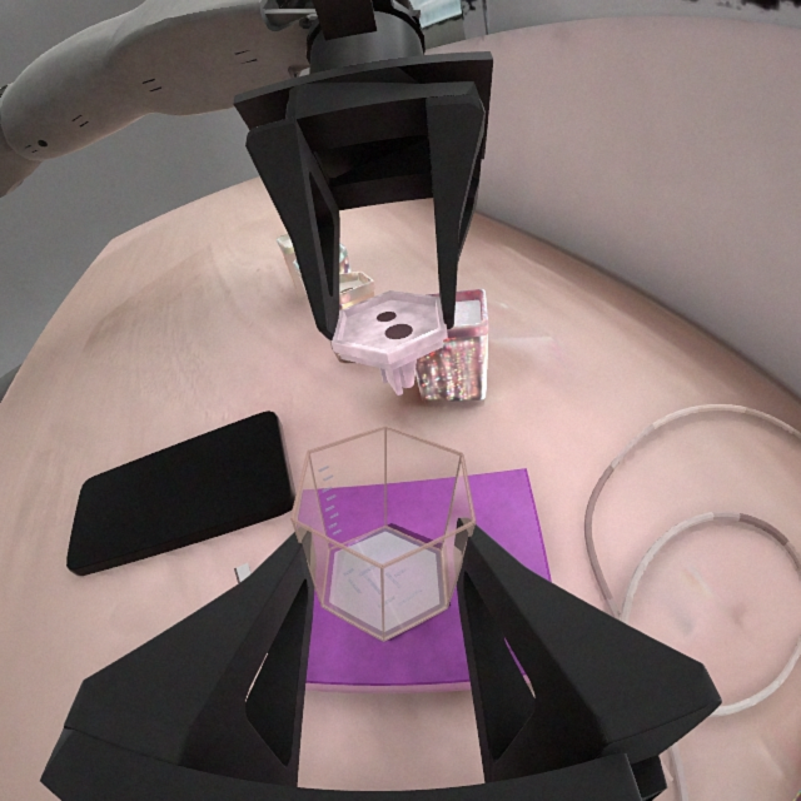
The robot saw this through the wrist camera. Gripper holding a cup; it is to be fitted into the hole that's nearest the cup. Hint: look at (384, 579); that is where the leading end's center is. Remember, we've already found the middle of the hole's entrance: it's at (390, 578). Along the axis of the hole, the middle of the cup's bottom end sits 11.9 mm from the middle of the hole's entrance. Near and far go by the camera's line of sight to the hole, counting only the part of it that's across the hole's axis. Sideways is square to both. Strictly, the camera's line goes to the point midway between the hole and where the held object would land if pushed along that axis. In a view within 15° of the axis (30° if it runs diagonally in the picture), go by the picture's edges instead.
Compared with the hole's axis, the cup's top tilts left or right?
right
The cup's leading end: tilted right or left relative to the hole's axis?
left
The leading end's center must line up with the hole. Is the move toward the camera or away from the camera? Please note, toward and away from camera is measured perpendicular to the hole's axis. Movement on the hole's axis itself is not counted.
away
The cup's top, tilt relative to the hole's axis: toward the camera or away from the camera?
away
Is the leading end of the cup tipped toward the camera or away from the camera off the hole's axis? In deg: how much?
4 degrees toward
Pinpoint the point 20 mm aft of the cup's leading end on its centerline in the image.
(384, 542)
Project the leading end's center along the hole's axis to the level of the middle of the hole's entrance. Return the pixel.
(391, 592)
